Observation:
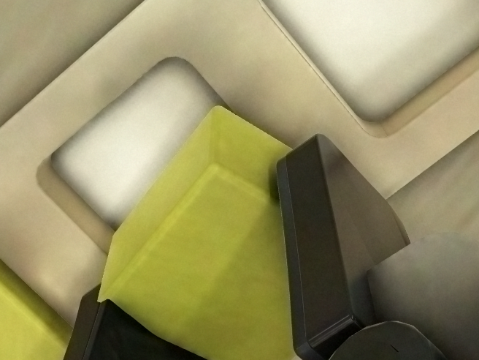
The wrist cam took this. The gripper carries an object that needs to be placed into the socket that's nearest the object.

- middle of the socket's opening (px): [169, 186]
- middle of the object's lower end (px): [241, 215]
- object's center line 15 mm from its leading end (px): [241, 281]
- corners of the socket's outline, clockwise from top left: [24, 174], [176, 46], [310, 198], [163, 311]
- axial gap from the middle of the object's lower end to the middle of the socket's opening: 12 mm
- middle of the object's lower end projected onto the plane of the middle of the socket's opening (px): [242, 187]
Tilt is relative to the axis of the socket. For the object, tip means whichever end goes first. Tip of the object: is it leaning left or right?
Left.
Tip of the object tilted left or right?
Left
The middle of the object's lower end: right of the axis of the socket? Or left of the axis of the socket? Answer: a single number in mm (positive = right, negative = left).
13
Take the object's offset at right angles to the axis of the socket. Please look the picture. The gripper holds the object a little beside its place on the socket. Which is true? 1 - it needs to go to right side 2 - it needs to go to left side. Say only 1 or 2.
2
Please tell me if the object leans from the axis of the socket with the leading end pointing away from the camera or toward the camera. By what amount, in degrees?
toward, 13°
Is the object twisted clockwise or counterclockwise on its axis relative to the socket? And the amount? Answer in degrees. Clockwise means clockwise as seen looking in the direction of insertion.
counterclockwise, 15°
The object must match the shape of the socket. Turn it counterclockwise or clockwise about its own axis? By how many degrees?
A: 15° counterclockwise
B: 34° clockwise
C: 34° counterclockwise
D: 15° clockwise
D
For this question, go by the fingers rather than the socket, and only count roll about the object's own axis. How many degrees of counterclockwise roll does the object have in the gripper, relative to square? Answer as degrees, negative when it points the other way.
14
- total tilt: 14°
